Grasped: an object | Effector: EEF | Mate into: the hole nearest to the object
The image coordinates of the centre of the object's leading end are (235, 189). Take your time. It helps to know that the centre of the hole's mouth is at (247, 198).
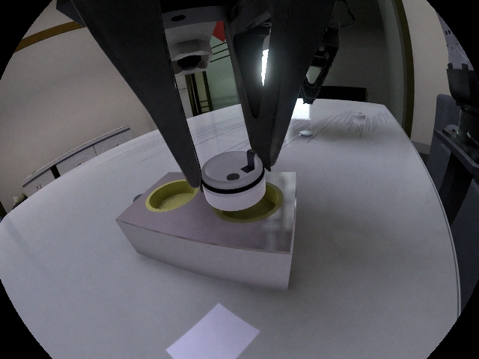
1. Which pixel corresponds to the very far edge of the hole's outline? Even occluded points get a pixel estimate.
(243, 183)

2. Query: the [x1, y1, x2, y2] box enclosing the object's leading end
[205, 172, 265, 211]

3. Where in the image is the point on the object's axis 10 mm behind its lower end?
(232, 171)

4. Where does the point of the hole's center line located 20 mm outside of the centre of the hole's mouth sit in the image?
(240, 157)

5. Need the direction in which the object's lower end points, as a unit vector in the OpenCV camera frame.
[0.11, 0.80, 0.59]

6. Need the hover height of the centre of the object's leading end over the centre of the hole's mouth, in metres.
0.0050 m

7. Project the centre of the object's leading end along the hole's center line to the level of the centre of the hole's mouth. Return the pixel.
(236, 198)

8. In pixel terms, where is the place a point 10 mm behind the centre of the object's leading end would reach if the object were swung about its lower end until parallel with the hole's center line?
(231, 169)

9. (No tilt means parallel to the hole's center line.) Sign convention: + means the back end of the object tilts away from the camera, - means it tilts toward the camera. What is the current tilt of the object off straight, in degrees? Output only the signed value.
-8

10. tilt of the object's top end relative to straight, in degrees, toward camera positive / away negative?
+8°

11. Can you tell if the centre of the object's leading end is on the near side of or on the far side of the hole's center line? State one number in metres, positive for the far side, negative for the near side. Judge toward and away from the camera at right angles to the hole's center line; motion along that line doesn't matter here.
+0.0010

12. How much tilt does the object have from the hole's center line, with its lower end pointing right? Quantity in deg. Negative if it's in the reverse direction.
-1

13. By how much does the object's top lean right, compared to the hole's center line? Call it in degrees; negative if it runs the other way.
+1
